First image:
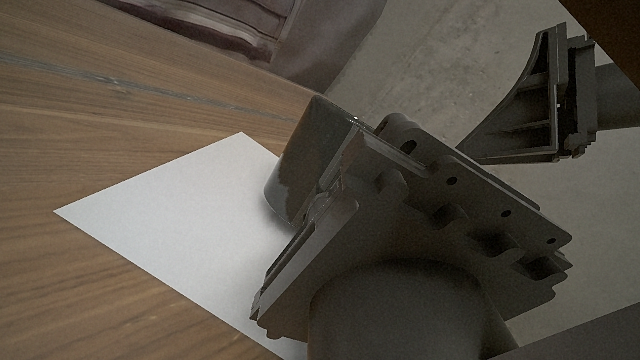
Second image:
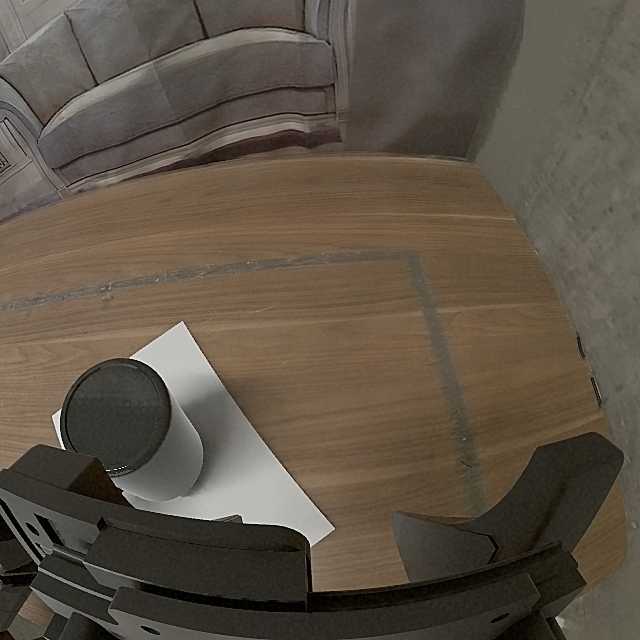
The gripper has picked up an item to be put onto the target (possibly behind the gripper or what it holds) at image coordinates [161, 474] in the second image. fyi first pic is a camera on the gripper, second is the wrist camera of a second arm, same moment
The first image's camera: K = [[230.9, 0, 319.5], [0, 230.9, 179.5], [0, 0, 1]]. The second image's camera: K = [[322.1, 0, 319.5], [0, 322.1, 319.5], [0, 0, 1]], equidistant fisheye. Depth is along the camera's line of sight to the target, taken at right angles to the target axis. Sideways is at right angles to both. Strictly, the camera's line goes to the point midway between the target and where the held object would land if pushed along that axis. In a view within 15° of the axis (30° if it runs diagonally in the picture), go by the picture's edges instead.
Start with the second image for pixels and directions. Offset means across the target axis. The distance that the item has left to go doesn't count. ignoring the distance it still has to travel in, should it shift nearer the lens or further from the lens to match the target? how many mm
further from the lens, 3.3 mm
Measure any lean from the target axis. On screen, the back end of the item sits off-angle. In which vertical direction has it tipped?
Up
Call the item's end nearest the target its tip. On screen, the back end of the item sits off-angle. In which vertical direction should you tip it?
Down
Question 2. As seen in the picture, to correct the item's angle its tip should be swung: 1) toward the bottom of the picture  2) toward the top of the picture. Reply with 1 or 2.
2
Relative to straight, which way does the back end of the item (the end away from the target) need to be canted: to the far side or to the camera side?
Far side
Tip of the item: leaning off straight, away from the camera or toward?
Away
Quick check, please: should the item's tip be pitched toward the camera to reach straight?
Yes
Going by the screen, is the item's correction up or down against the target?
The correction is down on the screen.
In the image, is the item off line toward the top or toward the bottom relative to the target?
Toward the top
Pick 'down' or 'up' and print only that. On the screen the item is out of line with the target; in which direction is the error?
up
